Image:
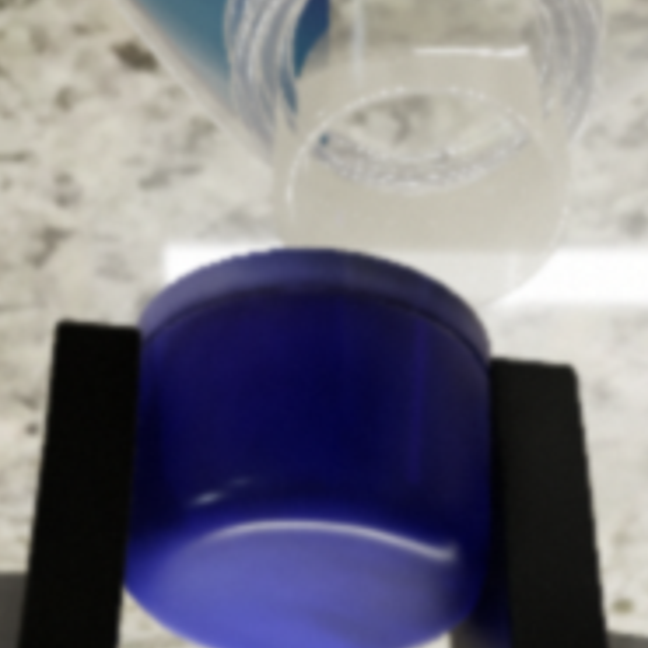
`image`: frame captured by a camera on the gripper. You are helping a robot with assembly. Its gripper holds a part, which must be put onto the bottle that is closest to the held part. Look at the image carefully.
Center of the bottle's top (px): [422, 202]
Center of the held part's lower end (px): [310, 355]
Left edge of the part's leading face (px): [131, 354]
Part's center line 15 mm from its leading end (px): [305, 506]
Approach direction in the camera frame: [0.04, -0.65, 0.76]
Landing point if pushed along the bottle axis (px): [311, 308]
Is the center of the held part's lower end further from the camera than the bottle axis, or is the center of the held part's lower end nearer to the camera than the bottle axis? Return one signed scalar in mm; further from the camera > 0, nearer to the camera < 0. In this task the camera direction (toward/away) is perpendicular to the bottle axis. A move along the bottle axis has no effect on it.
11.2
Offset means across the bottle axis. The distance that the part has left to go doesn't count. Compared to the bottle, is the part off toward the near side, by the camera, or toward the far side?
Toward the far side, 11.2 mm.
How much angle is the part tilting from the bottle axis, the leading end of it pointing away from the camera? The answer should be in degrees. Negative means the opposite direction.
-14.7
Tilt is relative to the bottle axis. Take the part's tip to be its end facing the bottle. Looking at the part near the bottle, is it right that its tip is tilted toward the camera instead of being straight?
Yes
